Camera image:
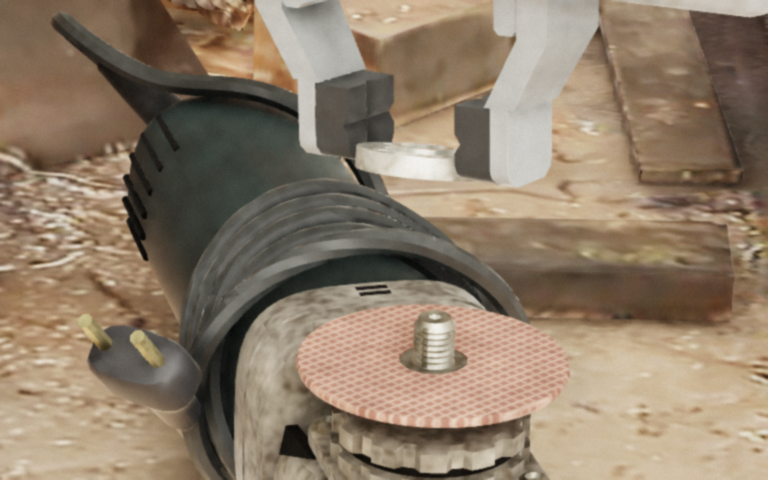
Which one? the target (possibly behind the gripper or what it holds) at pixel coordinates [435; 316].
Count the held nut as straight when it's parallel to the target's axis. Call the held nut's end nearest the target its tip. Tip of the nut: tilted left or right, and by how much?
Left by 3°

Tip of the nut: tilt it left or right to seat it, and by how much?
Right by 3°

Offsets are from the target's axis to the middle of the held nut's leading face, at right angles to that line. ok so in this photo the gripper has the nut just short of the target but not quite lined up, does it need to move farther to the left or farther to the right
farther to the right

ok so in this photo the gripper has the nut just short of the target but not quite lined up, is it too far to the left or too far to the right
too far to the left

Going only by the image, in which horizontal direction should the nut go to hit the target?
Rightward

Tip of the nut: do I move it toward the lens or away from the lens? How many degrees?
Away from the lens, 15°

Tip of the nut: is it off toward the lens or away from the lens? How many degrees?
Toward the lens, 15°
